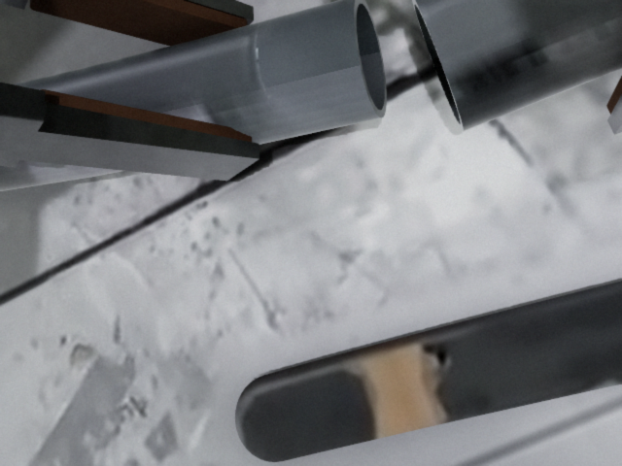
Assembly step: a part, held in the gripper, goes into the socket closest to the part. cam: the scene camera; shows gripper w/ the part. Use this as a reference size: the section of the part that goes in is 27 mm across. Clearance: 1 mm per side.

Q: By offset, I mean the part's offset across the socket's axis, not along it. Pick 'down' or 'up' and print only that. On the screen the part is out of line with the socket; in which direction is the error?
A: up
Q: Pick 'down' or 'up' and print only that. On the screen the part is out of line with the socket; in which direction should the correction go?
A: down
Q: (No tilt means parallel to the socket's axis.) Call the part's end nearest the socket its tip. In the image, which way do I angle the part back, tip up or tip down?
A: Tip up
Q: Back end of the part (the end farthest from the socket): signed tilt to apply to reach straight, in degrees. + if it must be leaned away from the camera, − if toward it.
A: -9°
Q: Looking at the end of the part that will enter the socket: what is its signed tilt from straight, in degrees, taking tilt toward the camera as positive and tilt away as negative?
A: 9°
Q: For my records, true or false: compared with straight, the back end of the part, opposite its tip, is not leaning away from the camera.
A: False
